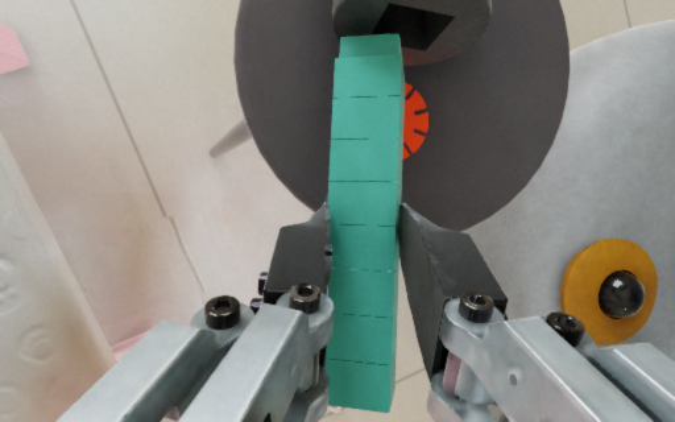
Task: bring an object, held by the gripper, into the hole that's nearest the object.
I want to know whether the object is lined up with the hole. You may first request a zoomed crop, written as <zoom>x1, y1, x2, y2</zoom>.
<zoom>180, 0, 540, 360</zoom>
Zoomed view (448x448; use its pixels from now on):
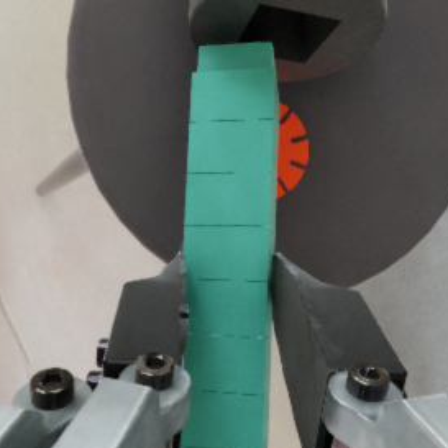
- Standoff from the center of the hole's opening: 0.0049 m

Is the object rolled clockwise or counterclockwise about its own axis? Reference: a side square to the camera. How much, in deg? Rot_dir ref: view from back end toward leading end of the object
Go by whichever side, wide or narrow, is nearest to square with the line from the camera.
9 degrees counterclockwise
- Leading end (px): (239, 61)

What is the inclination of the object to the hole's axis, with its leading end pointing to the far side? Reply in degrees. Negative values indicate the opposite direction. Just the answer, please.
-2

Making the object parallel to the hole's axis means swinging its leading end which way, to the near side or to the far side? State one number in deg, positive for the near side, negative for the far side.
-2
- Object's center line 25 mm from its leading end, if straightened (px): (234, 151)

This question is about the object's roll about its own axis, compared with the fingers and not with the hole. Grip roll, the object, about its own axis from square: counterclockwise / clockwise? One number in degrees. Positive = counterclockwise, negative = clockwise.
14
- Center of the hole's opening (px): (284, 36)

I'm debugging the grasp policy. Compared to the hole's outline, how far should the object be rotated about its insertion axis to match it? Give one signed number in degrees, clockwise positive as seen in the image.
25°
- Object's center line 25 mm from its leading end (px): (235, 152)
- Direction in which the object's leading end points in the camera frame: [0.05, -0.99, 0.10]
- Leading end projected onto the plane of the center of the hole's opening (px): (240, 43)

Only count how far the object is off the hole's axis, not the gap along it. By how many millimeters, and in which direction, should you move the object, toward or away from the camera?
3.5 mm toward the camera

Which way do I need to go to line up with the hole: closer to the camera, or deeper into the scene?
Closer to the camera.
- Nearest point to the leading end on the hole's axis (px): (283, 54)

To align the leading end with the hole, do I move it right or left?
Right
